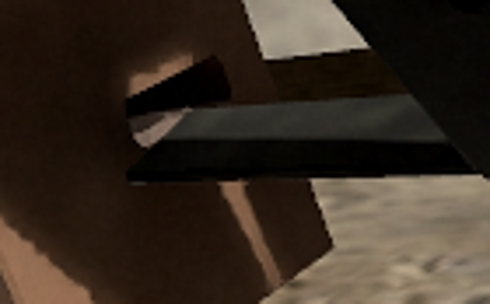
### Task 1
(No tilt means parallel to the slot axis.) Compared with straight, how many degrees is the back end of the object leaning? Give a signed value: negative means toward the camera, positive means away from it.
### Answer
-3°
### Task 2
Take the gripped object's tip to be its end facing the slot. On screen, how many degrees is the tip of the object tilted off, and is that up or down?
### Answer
4°, up
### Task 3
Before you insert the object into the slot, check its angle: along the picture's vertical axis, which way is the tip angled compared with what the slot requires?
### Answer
Up
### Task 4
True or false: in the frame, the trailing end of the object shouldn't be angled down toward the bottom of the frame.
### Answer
True
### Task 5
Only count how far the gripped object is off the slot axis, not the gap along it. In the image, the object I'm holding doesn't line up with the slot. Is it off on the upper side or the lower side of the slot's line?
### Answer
lower
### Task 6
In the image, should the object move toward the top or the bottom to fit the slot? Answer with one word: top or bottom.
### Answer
top
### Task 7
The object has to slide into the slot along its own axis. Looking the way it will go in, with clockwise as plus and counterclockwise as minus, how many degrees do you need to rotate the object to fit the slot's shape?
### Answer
+14°
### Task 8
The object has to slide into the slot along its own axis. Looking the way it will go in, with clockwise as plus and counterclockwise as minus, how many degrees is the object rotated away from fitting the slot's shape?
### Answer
-14°
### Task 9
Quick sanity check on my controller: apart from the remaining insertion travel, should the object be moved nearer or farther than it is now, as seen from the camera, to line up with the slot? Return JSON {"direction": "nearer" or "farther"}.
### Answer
{"direction": "farther"}
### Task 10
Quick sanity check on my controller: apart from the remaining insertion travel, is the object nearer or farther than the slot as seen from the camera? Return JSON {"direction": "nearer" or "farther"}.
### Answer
{"direction": "nearer"}
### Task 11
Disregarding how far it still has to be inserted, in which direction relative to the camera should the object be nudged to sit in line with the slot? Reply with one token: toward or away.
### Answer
away
